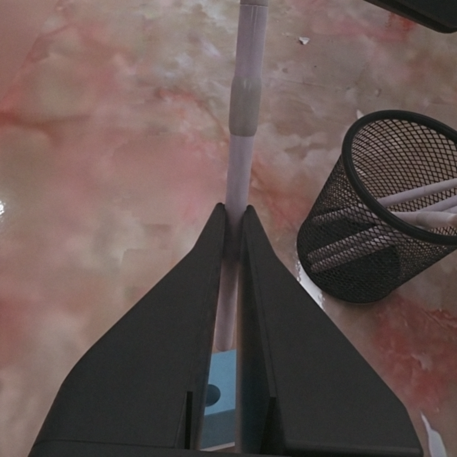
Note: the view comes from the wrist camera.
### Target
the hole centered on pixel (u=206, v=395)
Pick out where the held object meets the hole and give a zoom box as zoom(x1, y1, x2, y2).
zoom(130, 247, 340, 457)
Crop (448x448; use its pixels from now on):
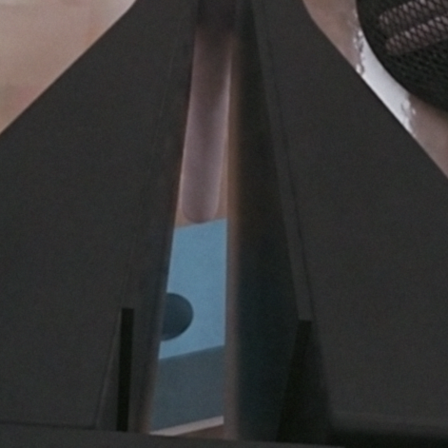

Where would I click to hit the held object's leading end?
(197, 219)

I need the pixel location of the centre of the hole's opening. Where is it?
(163, 316)

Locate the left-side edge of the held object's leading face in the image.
(181, 219)

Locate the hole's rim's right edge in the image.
(193, 310)

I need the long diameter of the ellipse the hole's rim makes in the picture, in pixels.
61 px

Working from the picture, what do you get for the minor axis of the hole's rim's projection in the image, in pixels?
48 px

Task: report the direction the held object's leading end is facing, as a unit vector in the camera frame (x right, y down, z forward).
[-0.08, 0.89, 0.44]

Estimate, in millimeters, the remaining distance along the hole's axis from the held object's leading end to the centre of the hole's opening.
28 mm

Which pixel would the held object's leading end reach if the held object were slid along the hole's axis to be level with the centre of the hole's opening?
(212, 334)

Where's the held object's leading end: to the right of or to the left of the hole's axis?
right

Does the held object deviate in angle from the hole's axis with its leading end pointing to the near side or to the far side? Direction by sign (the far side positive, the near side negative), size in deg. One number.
+2

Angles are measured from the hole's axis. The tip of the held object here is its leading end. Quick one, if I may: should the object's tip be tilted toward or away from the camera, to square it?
Toward

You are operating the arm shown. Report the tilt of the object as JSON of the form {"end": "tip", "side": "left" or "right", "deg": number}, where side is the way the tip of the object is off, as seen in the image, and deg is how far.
{"end": "tip", "side": "left", "deg": 10}

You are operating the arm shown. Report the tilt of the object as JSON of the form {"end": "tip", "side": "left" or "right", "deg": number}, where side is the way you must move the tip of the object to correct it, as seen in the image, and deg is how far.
{"end": "tip", "side": "right", "deg": 10}

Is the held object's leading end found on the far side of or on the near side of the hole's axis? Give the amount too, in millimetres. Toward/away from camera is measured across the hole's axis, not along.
near side, 6 mm

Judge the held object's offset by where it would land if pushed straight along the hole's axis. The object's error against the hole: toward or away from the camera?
Toward

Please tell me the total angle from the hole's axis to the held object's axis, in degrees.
10 degrees
